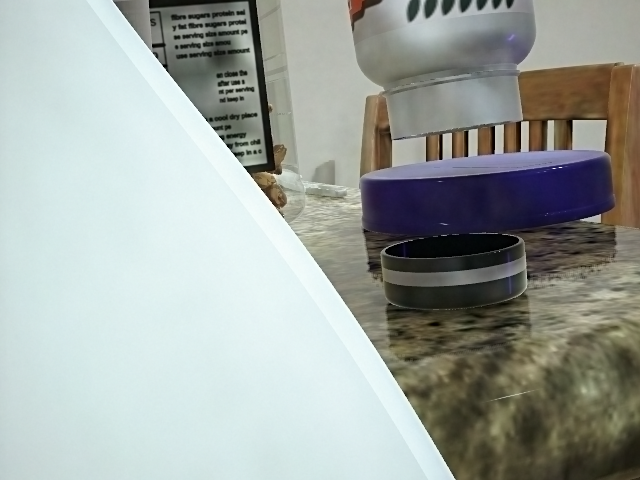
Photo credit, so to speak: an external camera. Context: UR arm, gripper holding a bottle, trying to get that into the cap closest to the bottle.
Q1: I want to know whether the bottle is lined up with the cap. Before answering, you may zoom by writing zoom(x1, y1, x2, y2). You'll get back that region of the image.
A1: zoom(290, 0, 640, 350)
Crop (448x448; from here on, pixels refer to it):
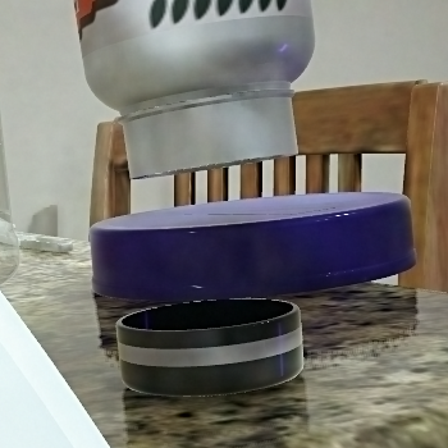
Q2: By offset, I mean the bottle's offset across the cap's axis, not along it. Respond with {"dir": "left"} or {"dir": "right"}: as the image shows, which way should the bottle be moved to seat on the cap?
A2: {"dir": "left"}
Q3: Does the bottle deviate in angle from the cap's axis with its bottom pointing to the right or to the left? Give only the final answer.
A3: Right
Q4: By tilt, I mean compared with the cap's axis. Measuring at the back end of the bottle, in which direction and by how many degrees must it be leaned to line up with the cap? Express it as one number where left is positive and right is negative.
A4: -3°
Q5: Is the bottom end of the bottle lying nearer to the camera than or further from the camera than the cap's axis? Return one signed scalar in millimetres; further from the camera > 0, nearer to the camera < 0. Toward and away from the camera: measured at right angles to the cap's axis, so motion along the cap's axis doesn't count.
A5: 7
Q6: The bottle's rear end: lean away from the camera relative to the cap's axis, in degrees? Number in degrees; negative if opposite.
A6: 4
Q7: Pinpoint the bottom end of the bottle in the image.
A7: (213, 166)
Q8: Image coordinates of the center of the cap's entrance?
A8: (206, 313)
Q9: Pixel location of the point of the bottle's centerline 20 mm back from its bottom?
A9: (201, 75)
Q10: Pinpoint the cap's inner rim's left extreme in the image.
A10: (121, 321)
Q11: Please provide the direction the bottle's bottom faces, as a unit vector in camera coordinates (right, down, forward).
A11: [0.15, 0.99, 0.07]
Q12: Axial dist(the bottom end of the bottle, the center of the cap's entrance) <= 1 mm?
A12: No
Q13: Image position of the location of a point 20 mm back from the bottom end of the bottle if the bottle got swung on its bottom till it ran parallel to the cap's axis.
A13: (205, 74)
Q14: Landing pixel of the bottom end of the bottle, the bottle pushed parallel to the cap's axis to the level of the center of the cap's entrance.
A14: (225, 307)
